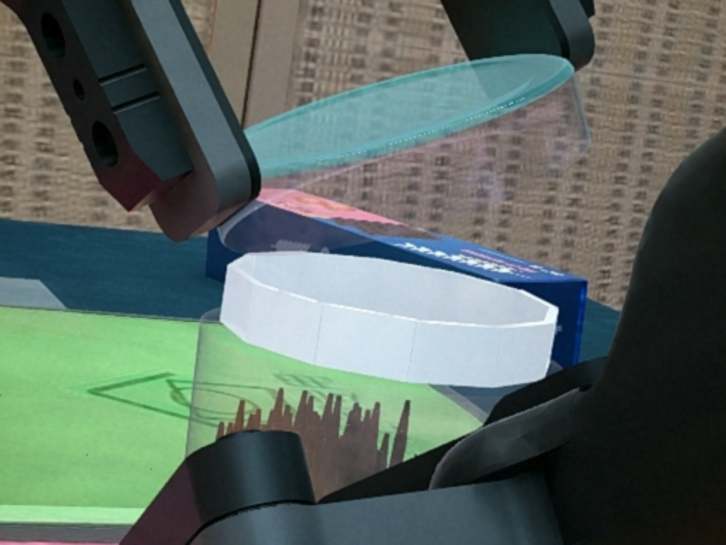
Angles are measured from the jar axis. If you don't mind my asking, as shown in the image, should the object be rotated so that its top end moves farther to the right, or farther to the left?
Its top end should move 23.4° farther to the right.
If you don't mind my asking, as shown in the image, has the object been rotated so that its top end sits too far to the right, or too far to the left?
Its top end sits 23.4° too far to the left.
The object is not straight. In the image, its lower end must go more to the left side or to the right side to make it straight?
left
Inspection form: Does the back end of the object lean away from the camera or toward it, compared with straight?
The back end leans 6.7° toward the camera.
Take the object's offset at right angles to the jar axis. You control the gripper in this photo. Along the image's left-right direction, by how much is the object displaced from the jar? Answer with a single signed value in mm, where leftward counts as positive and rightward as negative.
+0.7 mm
